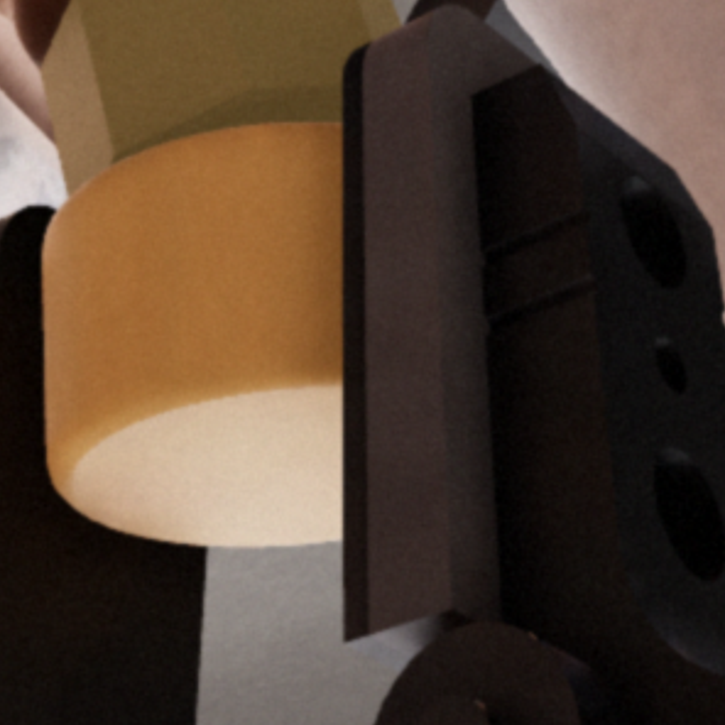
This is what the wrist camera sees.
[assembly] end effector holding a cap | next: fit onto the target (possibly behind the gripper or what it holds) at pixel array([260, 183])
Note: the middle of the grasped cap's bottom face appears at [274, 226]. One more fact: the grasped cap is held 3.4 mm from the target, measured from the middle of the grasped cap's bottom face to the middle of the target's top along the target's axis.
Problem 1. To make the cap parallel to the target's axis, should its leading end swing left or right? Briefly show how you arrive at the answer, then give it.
Leading end at [274, 226]
10 mm back along its center line: [285, 373]
If it were straight, that would be at [315, 367]
The difference has a component of 30.7 px left
At about 15.73 px/mm, that's 30.7 / 15.73 = 2.0 mm
Its back end leans asin(2.0 / 10) = 12° that way, so its leading end points right
So: Left
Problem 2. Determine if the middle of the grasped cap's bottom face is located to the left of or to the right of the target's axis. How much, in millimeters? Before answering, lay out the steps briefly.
Leading end at [274, 226], target at [260, 183]
Gap along the axis ≈ 3.4 mm
Pushed straight on, it lands at [261, 180]
Its miss has a component of 1.5 px right
Scale that way ≈ 14.7 px/mm
Offset = 1.5 / 14.7 = 0.1 mm
So: Right, 0.1 mm
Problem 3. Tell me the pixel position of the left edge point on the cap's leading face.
[47, 253]
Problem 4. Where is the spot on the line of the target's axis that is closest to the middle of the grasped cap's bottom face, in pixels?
[273, 228]
